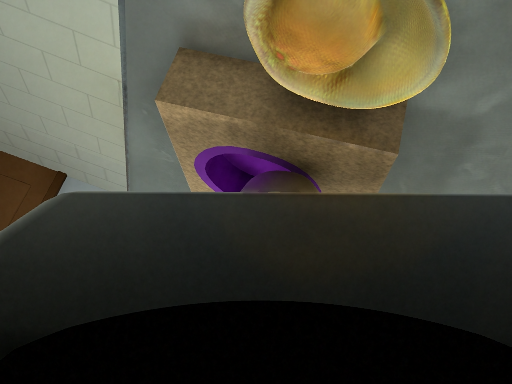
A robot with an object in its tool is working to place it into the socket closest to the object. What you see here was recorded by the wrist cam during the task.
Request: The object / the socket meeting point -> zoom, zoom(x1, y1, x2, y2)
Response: zoom(140, 40, 440, 340)
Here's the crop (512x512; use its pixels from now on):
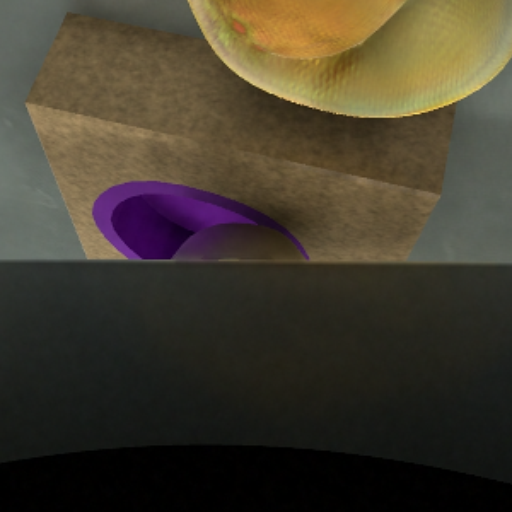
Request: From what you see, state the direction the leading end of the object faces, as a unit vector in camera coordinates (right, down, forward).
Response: [0.03, -0.71, 0.70]
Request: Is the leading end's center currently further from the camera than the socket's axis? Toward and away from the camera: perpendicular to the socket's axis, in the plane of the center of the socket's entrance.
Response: no
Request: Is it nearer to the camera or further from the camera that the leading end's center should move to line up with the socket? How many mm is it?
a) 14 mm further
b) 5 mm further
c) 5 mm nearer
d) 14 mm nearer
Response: a
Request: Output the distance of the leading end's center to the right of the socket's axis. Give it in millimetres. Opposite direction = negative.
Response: +11
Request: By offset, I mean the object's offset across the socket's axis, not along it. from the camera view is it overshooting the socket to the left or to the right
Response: to the right
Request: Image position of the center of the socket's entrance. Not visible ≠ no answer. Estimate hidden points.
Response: (198, 246)
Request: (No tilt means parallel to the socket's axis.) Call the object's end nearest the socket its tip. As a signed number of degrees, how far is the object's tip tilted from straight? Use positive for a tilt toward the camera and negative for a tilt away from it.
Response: -22°
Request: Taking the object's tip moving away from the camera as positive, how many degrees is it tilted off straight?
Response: 22°
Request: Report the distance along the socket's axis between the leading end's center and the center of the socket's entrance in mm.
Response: 9 mm
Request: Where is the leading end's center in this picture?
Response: (237, 268)
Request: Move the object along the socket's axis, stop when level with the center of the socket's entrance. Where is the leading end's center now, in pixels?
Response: (246, 235)
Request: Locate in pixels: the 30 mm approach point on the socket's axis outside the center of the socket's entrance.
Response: (164, 353)
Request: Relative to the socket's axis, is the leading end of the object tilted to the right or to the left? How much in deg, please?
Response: 12° left
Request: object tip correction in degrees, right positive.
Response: 12
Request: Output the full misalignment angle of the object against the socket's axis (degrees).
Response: 24
